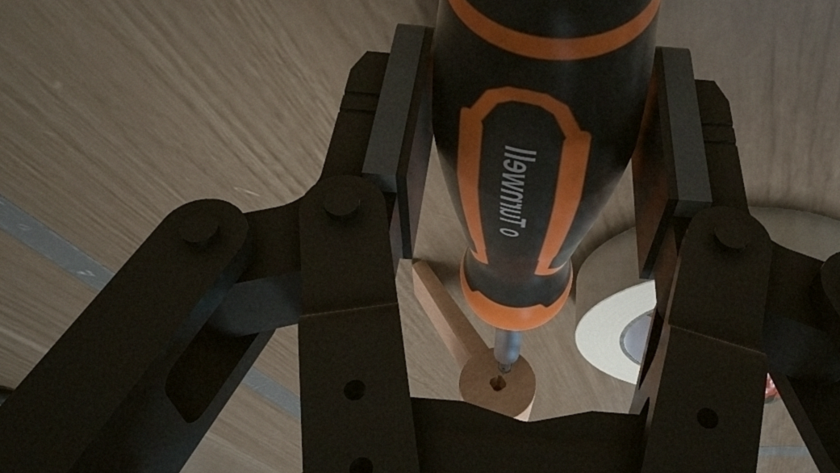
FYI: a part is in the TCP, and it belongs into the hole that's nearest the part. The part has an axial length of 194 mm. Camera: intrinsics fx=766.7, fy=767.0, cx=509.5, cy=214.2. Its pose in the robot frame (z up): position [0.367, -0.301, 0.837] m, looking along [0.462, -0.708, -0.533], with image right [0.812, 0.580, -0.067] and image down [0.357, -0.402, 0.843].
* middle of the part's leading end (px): (504, 372)
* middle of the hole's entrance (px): (497, 383)
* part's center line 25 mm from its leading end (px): (507, 346)
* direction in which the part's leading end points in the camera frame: [-0.05, 0.52, 0.86]
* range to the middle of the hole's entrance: 28.0 cm
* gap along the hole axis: 6.8 mm
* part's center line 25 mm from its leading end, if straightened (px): (508, 345)
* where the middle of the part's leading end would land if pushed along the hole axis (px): (502, 379)
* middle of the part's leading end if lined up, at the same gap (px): (498, 376)
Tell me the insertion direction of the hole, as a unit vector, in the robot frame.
[0.53, -0.85, 0.00]
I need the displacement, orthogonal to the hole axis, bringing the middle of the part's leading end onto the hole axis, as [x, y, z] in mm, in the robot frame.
[-1.4, -0.9, 1.6]
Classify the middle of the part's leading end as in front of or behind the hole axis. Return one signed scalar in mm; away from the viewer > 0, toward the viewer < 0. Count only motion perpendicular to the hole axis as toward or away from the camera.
1.7
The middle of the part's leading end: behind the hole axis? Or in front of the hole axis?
behind
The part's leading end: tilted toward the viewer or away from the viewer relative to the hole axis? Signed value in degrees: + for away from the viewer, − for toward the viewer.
1
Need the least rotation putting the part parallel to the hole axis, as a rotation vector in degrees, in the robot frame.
[-1, -1, -1]
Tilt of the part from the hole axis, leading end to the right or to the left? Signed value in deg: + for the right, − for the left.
1
